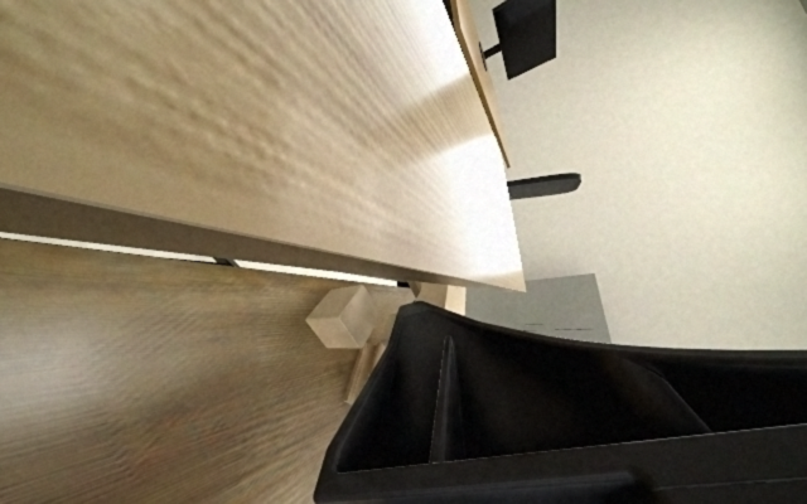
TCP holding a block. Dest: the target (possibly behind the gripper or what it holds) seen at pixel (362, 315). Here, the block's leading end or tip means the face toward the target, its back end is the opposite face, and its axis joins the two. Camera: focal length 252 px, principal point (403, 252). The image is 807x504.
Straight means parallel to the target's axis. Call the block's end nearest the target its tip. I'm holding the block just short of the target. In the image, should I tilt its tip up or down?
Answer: Up
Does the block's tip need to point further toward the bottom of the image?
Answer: No
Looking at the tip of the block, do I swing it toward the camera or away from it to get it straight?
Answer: Away
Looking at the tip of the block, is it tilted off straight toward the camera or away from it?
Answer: Toward
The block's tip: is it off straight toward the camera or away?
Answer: Toward, by 5°.
